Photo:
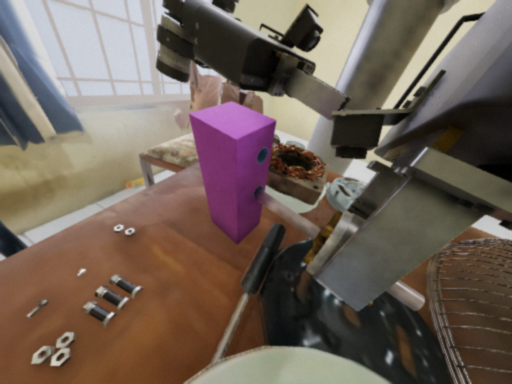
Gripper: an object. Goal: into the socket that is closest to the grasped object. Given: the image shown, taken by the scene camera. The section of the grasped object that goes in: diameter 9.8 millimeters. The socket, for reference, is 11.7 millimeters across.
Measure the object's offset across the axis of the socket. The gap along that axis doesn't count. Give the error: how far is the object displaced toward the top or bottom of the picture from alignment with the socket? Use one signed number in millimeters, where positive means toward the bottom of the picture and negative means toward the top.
+2 mm

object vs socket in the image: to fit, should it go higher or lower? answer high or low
high

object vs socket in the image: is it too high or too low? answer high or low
low
